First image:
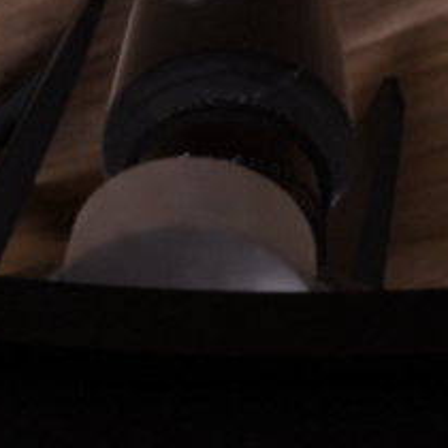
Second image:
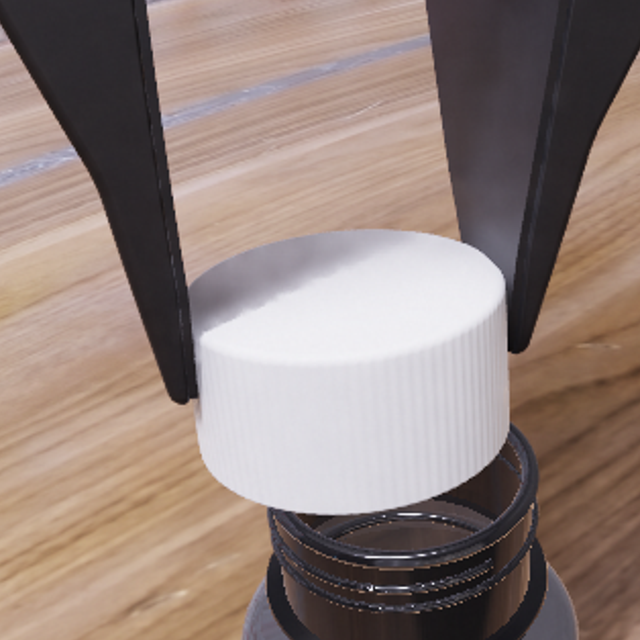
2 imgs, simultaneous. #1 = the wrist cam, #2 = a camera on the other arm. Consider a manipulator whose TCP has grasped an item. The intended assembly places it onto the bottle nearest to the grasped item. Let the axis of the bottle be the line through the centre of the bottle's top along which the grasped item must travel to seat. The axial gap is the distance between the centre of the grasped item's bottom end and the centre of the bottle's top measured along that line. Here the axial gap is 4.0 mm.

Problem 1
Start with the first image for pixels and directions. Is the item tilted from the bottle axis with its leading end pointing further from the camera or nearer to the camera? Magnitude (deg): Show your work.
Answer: If it were straight, the item would be seen about 42° from end-on
It's seen about 36° from end-on
Its back end leans 42 - 36 = 6° nearer to the camera, so its leading end points further from the camera
=> 6 degrees further

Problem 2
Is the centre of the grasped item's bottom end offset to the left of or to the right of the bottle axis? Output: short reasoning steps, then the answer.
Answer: Leading end at (192, 255), bottle at (221, 260)
Gap along the axis ≈ 4.0 mm
Pushed straight on, it lands at (193, 239)
Its miss has a component of 29.1 px to the left
Scale that way ≈ 6.4 px/mm
Offset = 29.1 / 6.4 = 4.5 mm
=> Left

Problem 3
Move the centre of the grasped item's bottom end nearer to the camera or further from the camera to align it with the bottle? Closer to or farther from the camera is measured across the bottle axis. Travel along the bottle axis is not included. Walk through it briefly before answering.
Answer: The first image: leading end at (192, 255), bottle at (221, 260)
The second image: leading end at (354, 425), bottle at (401, 464)
Let g be the gap along the axis, d the offset away from the first image's camera, and s the offset to the right in the first image
s ≈ -4.5 mm
In the first image it looks -0.4 mm out along the axis: 0.67 g + 0.74 d + 0.01 s = -0.4
In the second image it looks 4.9 mm out along the axis: 0.78 g - 0.6 d + 0.16 s = 4.9
Solving: g = 4.0 mm, d = -4.1 mm
=> Further

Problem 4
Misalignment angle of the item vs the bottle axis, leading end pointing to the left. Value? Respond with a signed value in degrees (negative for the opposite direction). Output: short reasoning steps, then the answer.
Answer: Leading end at (192, 255)
10 mm back along its center line: (188, 293)
If it were straight, that would be at (187, 298)
The difference has a component of 0.1 px to the right
At about 6.93 px/mm, that's 0.1 / 6.93 = 0.0 mm
Its back end leans asin(0.0 / 10) = 0° that way
=> 0
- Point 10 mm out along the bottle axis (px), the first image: (218, 301)
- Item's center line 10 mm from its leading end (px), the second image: (346, 351)
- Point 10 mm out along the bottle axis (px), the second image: (397, 396)
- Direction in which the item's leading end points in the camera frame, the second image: [0.06, 0.93, 0.36]
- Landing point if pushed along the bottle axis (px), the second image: (356, 452)
